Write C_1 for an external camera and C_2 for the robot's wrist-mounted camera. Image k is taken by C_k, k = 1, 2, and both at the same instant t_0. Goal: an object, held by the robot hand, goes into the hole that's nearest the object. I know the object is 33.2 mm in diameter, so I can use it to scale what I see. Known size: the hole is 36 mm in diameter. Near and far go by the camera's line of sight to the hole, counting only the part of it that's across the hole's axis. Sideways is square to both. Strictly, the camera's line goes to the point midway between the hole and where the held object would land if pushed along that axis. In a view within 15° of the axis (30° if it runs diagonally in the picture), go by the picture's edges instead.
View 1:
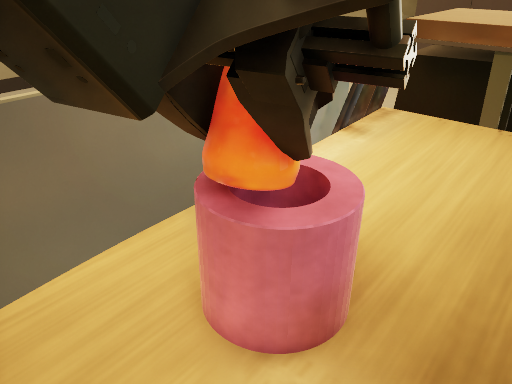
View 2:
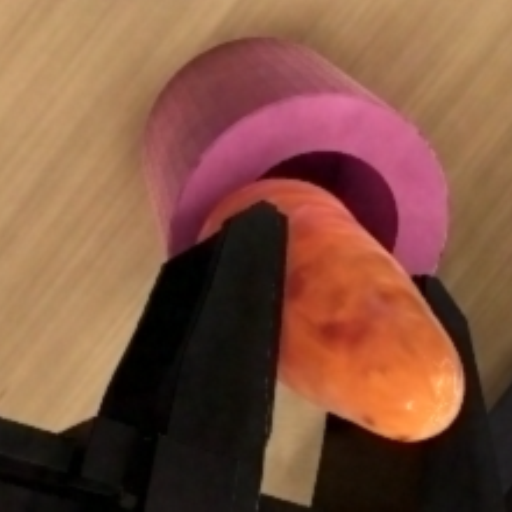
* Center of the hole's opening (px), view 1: (278, 182)
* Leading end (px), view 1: (248, 178)
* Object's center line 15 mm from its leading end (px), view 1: (254, 135)
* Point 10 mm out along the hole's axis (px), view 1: (279, 156)
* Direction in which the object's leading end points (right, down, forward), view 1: [-0.12, 0.94, 0.32]
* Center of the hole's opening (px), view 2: (315, 235)
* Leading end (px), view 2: (268, 256)
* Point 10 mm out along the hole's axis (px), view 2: (331, 259)
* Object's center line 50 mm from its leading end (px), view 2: (402, 374)
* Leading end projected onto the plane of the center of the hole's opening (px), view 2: (264, 250)
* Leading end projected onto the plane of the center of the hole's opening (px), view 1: (248, 184)
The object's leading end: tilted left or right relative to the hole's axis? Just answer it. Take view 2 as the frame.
Left
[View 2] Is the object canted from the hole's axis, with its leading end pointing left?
Yes
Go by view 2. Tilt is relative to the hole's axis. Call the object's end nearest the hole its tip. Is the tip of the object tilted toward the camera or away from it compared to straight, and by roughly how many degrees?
Away from the camera, 4.8°
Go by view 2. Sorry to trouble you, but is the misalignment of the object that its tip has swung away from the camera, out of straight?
Yes
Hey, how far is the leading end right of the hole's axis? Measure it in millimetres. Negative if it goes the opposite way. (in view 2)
-10.2
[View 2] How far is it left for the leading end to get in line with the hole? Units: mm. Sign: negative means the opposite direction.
-10.2
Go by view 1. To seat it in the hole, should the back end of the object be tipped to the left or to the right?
left
